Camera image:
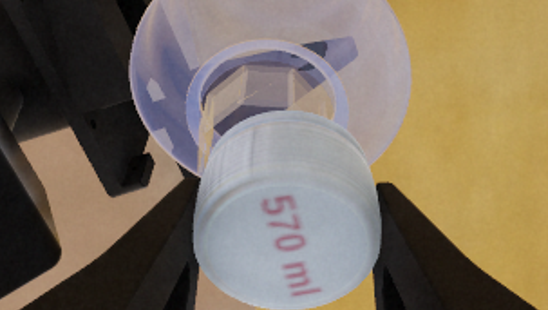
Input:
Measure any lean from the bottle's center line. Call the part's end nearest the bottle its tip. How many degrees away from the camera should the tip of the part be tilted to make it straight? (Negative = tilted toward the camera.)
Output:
3.7°
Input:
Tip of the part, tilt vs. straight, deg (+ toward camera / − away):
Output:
3.7°
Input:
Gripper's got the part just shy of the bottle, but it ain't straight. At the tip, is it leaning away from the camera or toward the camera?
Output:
Toward
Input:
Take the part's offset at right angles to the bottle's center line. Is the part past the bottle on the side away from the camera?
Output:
Yes
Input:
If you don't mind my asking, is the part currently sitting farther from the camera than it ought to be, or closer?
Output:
farther
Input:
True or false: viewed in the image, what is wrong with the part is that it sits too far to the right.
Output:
True
